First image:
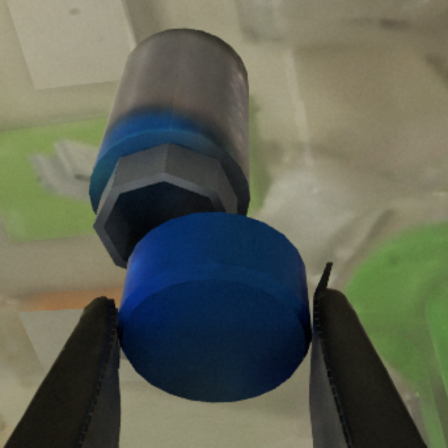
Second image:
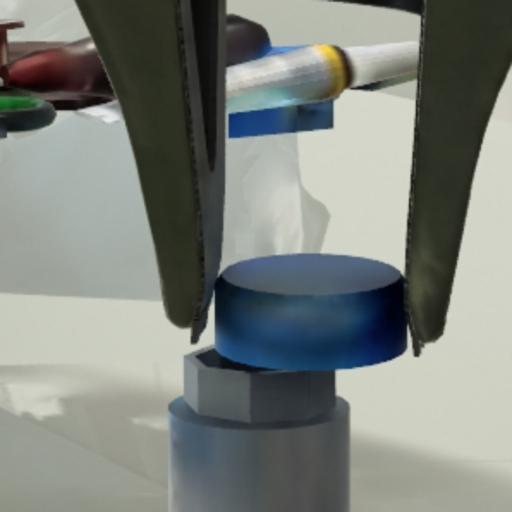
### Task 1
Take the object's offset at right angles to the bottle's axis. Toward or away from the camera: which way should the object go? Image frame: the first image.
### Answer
Toward the camera

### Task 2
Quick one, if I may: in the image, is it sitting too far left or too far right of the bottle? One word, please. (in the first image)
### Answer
right

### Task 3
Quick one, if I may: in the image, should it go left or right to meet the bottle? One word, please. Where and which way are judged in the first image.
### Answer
left
